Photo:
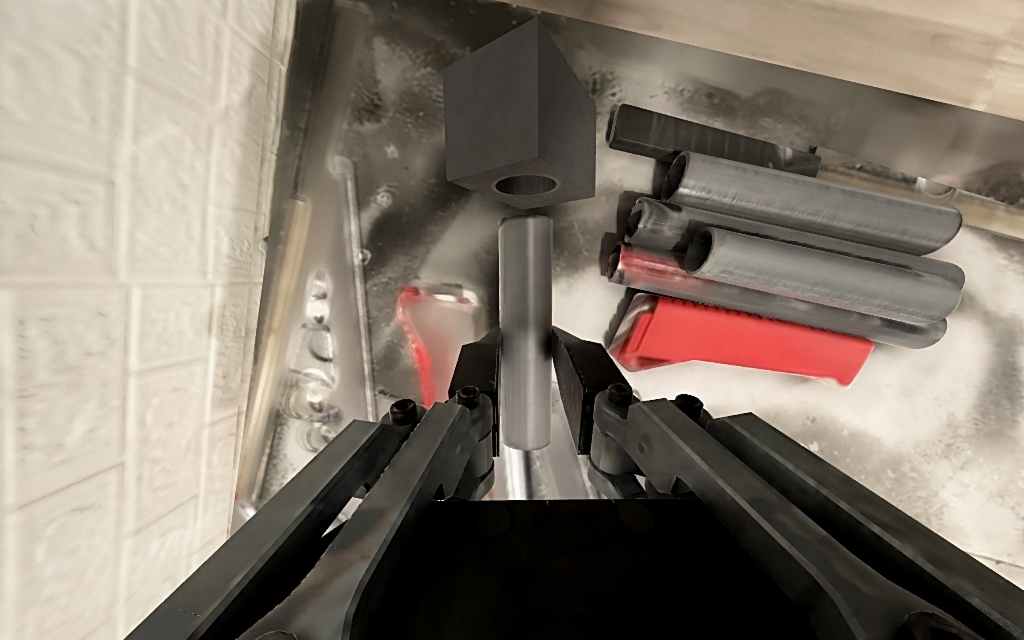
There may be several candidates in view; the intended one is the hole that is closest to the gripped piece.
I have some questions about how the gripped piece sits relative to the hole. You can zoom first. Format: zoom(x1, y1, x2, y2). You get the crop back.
zoom(360, 130, 720, 490)
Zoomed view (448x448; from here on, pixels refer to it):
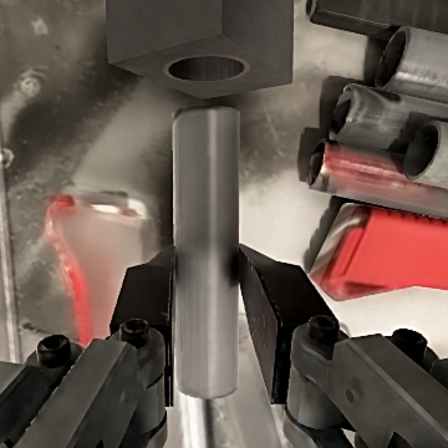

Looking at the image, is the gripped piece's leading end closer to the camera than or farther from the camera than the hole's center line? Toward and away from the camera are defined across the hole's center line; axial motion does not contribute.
closer

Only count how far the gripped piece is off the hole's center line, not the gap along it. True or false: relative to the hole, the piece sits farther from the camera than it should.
False

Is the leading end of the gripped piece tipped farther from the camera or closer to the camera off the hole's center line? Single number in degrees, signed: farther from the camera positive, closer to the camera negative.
1
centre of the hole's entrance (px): (206, 70)
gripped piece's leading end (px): (205, 114)
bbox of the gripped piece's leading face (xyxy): [172, 105, 239, 121]
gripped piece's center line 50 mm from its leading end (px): (206, 265)
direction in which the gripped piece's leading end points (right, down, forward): [-0.01, -1.00, -0.09]
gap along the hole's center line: 1.6 cm
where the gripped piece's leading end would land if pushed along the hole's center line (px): (205, 63)
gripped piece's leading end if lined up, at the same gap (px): (206, 117)
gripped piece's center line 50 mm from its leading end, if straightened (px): (207, 265)
